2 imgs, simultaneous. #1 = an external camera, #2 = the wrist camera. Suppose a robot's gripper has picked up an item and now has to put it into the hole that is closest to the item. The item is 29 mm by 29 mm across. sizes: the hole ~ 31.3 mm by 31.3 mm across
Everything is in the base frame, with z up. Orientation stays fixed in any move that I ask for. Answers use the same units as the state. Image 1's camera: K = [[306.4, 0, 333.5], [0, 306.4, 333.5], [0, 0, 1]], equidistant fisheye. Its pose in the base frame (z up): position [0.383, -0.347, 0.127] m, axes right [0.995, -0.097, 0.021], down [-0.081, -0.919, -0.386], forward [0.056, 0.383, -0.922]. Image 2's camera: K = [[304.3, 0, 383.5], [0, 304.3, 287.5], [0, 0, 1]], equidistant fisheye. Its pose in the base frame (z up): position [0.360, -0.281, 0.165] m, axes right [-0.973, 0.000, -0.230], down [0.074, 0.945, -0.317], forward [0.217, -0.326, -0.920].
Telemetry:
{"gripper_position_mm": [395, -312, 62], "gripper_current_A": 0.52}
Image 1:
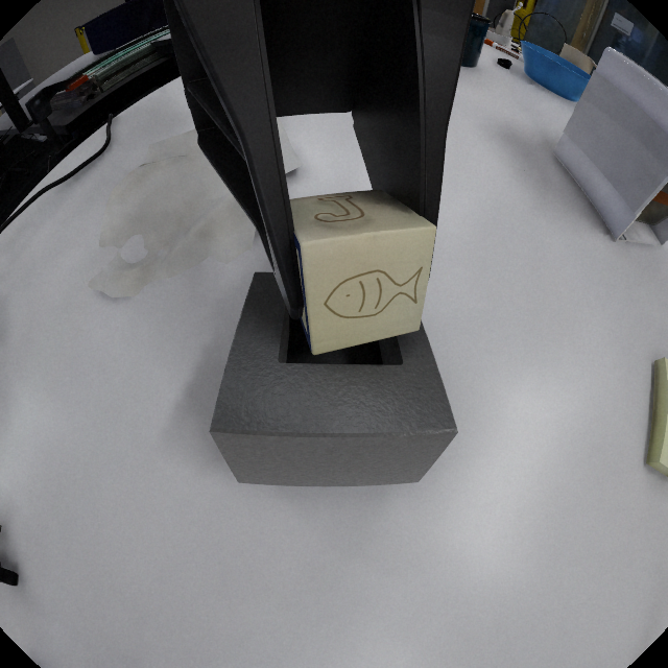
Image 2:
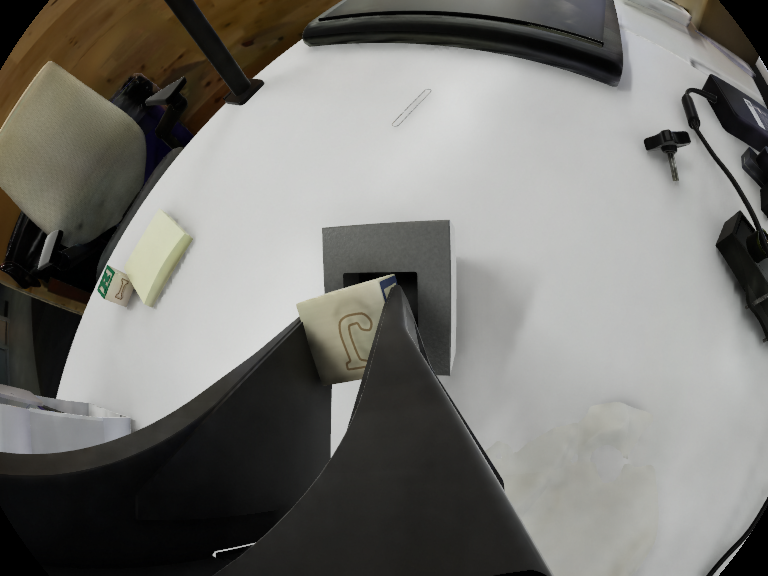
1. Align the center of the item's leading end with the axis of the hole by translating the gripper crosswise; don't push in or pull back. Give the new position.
[392, -314, 63]

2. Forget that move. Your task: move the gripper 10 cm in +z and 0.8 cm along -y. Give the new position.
[395, -320, 162]
